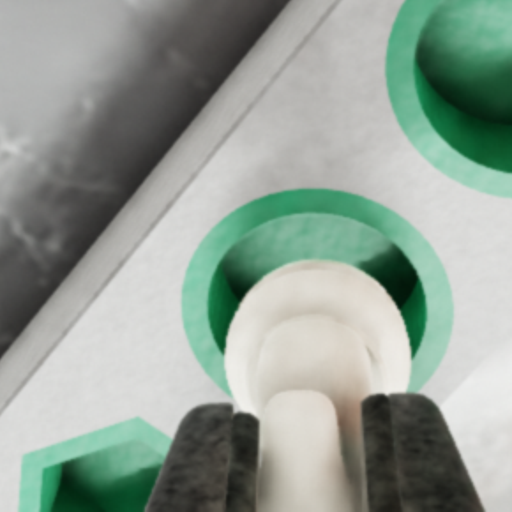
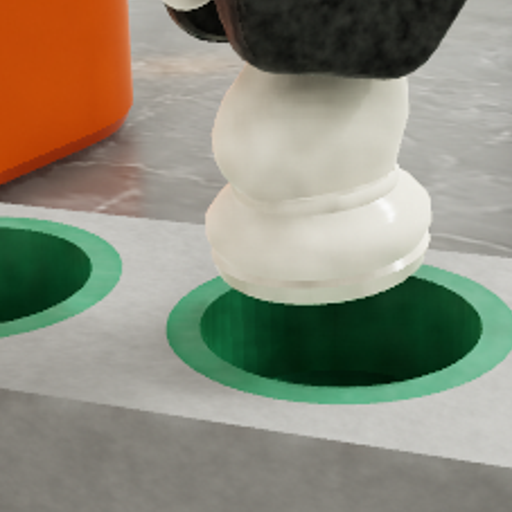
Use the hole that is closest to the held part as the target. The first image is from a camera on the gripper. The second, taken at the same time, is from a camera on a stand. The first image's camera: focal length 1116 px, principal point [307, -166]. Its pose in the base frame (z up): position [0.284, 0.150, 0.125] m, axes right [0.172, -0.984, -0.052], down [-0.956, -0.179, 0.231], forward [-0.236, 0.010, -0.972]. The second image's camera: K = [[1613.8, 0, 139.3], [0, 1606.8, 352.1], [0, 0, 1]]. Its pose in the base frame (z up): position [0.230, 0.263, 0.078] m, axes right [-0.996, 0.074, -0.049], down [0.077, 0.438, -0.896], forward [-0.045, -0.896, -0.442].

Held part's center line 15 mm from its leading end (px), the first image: [313, 435]
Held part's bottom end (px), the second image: [320, 262]
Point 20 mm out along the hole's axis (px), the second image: [341, 95]
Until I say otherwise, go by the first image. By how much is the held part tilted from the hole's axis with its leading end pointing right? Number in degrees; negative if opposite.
0
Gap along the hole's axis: 5.6 mm
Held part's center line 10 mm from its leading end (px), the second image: [312, 149]
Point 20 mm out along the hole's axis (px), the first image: [306, 454]
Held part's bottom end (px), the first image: [319, 334]
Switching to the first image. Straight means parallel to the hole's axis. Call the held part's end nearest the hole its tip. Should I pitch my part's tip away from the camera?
No.
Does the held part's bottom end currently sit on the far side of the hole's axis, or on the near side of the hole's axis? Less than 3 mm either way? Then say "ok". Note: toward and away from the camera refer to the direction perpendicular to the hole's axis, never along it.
ok
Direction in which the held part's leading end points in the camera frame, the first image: [0.04, -0.16, 0.99]
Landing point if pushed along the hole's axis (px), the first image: [321, 299]
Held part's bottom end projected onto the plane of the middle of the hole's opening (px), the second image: [320, 323]
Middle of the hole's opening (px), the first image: [316, 311]
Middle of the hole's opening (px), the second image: [339, 322]
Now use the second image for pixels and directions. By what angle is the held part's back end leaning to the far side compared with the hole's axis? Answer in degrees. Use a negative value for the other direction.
-1
